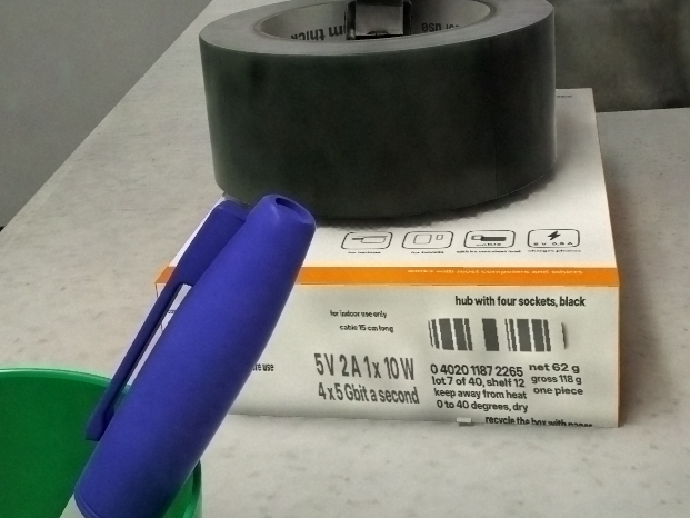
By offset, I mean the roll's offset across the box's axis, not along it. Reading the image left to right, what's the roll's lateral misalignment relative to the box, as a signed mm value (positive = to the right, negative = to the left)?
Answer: -11.0 mm
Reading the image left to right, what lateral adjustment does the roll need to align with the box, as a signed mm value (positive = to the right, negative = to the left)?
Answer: +11.0 mm
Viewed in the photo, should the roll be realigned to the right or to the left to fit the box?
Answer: Right
